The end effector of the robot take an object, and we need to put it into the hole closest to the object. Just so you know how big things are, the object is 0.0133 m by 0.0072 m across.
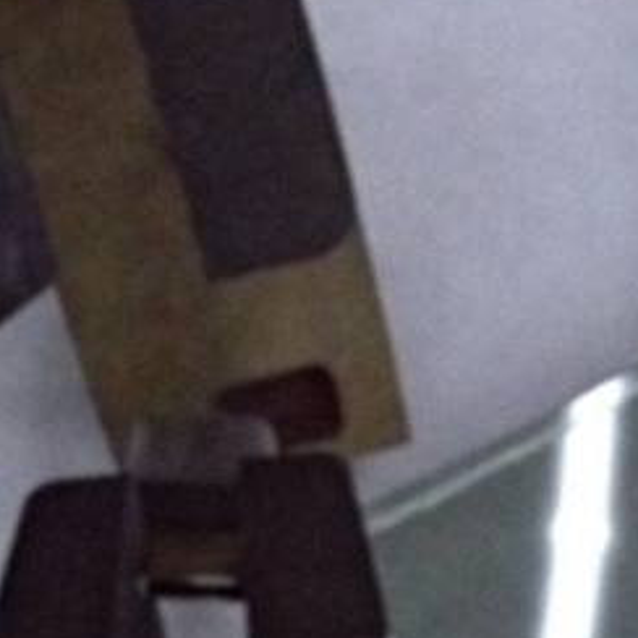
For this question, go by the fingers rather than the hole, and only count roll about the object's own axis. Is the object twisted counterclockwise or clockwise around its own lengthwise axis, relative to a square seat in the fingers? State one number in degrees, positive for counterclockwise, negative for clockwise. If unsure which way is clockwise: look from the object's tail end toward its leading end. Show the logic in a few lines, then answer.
Across its leading end, its midline runs from (136, 444) to (271, 452)
Square in the fingers, that would run from (137, 454) to (271, 441)
So it's rolled about 10° clockwise
=> -10

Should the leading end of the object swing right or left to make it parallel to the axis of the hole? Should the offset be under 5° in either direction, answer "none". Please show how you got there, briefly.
Leading end at (204, 448)
20 mm back along its center line: (197, 548)
If it were straight, that would be at (195, 544)
The difference has a component of 1.2 px right
At about 13.33 px/mm, that's 1.2 / 13.33 = 0.1 mm
Its tail end leans asin(0.1 / 20) = 0° that way
=> none

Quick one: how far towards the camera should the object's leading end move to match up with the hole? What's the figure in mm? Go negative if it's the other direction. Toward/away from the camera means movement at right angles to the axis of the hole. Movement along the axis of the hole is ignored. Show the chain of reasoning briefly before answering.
Leading end at (204, 448), hole at (279, 413)
Gap along the axis ≈ 33.2 mm
Pushed straight in, it lands at (211, 361)
Its miss has a component of 57.1 px closer to the camera
Scale that way ≈ 6.87 px/mm
Offset = 57.1 / 6.87 = 8.3 mm
=> -8.3

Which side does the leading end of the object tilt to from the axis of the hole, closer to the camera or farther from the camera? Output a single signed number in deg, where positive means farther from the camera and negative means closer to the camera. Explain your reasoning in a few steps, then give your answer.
If it were straight, the object would be seen about 21° from end-on
It's seen about 22° from end-on
Its tail end leans 22 - 21 = 1° farther from the camera, so its leading end points closer to the camera
=> -1

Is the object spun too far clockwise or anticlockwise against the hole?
clockwise

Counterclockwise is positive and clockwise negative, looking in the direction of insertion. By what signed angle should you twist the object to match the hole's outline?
+19°

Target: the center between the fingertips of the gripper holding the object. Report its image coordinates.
(198, 557)

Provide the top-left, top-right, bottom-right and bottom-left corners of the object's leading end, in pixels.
(137, 409), (274, 417), (268, 485), (136, 477)

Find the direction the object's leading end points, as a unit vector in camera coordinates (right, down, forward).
[0.07, -0.35, 0.94]

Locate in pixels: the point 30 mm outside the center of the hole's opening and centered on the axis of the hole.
(296, 504)

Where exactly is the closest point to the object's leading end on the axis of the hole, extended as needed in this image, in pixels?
(298, 518)
